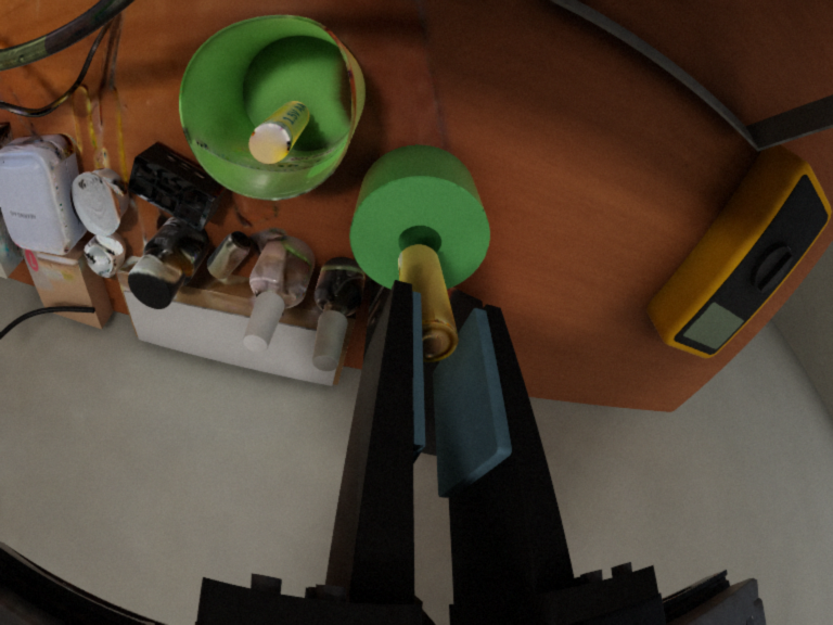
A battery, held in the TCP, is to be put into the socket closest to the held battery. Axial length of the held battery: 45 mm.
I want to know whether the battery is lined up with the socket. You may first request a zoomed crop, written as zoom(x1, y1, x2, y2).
zoom(280, 140, 500, 360)
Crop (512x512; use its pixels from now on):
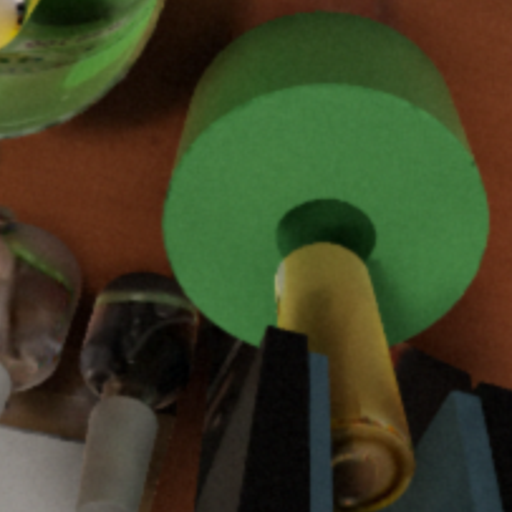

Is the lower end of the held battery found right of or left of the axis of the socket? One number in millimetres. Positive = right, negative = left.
-0.9

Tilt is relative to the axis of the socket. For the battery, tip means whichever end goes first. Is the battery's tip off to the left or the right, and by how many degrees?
The left, 3°

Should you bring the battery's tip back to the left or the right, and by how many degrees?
The right, 3°

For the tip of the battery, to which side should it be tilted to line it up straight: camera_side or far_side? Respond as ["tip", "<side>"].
["tip", "camera_side"]

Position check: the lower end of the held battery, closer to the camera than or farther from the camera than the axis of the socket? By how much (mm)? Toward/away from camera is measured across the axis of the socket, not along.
Closer, 3.8 mm

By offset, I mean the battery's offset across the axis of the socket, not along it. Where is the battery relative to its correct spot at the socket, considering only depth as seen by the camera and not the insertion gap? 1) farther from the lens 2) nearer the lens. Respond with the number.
2

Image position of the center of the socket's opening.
(326, 237)

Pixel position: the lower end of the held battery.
(322, 279)

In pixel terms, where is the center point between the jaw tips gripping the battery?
(345, 458)

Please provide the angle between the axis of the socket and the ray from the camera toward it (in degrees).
33°

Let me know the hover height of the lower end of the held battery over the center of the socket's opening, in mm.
17.6 mm

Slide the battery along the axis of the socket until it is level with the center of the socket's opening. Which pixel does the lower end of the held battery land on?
(320, 218)
